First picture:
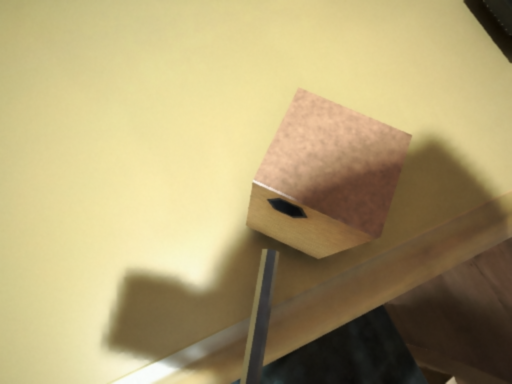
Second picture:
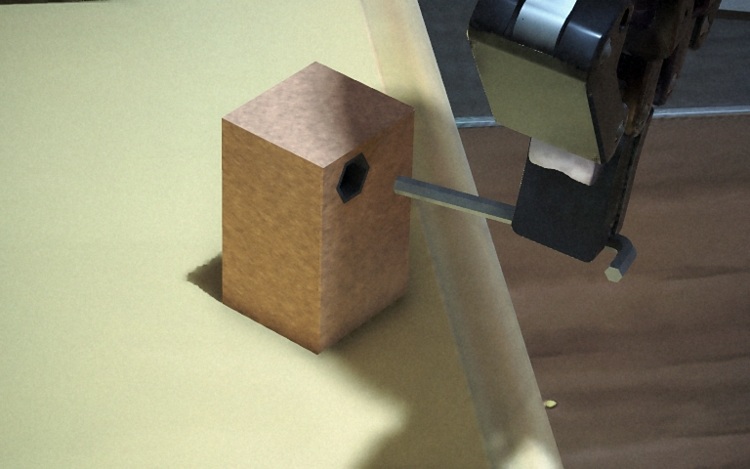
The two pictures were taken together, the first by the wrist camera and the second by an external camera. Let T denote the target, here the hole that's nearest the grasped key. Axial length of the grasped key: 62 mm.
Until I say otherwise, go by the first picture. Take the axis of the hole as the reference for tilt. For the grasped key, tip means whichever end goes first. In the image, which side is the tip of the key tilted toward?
Left

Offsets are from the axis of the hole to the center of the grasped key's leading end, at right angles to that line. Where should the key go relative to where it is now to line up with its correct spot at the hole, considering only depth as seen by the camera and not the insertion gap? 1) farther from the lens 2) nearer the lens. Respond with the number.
1

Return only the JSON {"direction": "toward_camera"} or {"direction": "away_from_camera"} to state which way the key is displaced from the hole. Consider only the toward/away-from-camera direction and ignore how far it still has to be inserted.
{"direction": "toward_camera"}

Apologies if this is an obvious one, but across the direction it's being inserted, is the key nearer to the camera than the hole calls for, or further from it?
nearer
